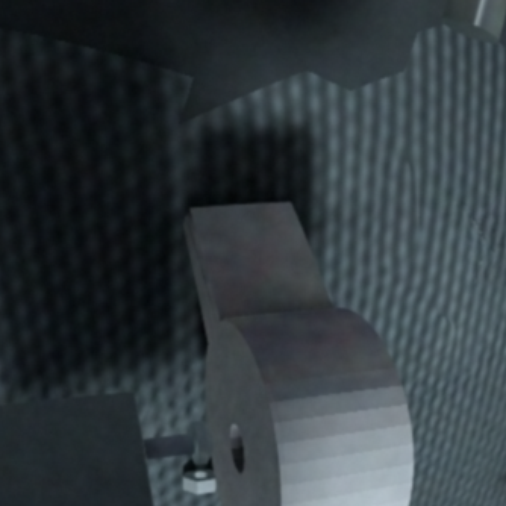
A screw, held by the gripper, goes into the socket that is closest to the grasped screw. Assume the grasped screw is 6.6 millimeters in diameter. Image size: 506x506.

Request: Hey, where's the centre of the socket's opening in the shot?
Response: [237, 448]
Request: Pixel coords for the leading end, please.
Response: [210, 441]
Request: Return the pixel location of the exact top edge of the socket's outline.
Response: [233, 423]
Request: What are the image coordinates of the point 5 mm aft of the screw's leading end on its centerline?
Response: [178, 445]
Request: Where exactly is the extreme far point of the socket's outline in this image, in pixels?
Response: [230, 449]
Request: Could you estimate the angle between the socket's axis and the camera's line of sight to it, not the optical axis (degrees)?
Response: 75
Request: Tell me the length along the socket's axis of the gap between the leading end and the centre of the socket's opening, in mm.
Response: 4.7
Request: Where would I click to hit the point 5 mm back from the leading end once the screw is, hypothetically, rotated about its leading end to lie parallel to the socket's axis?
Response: [178, 445]
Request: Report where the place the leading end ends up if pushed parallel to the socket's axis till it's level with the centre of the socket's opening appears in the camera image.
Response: [240, 436]
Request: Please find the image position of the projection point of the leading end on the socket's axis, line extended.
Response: [208, 453]
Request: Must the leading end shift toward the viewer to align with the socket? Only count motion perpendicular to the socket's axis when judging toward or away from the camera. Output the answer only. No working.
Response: no
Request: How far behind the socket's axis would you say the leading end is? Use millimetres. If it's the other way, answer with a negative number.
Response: -3.0
